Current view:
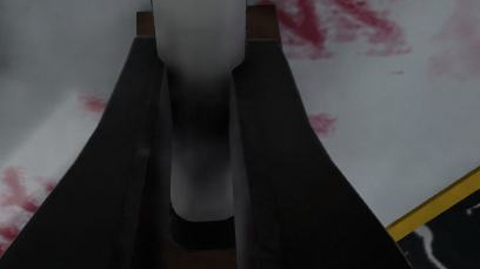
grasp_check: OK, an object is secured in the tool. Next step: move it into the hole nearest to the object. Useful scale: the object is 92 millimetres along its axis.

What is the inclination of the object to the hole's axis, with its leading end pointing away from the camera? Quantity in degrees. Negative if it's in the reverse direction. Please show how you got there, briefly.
If it were straight, the object would be seen about 42° from end-on
It's seen about 29° from end-on
Its tail end leans 42 - 29 = 13° toward the camera, so its leading end points away from the camera
So: +13
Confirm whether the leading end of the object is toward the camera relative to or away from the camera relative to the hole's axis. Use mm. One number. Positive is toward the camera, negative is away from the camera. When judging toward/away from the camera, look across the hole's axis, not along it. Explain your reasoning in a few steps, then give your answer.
Leading end at (206, 200), hole at (209, 226)
Gap along the axis ≈ 1.2 mm
Pushed straight in, it lands at (207, 204)
Its miss has a component of 21.6 px away from the camera
Scale that way ≈ 4.1 px/mm
Offset = 21.6 / 4.1 = 5.3 mm
So: -5.3
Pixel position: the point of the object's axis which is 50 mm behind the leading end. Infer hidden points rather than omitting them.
(200, 33)
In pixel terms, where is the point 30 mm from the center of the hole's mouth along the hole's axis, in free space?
(204, 107)
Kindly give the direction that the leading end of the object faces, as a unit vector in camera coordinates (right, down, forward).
[0.04, 0.54, 0.84]
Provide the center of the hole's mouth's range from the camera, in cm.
19.6 cm
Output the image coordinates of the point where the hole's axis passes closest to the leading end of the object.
(208, 222)
